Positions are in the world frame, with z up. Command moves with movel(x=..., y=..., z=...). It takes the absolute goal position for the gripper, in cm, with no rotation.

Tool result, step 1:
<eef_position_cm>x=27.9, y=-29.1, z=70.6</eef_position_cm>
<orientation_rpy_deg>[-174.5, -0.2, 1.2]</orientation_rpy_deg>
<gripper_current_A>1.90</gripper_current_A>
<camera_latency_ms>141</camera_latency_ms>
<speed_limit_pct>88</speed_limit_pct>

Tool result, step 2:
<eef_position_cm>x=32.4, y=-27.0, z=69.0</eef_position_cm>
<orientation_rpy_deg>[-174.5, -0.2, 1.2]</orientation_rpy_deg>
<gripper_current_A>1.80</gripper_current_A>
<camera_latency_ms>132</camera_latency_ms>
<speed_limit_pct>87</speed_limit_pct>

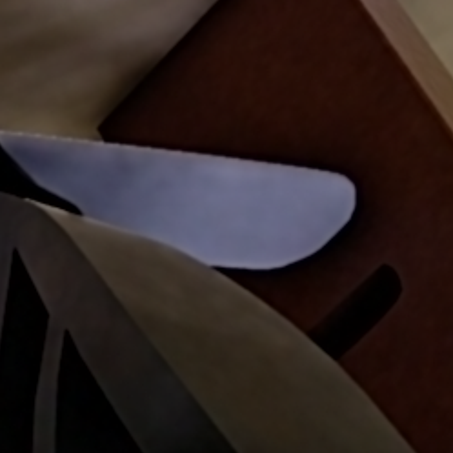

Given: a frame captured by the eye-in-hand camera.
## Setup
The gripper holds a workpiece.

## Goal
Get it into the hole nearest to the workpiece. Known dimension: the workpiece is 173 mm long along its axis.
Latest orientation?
[-174.5, -0.2, 1.2]
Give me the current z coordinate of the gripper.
69.0
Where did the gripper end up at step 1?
x=27.9, y=-29.1, z=70.6
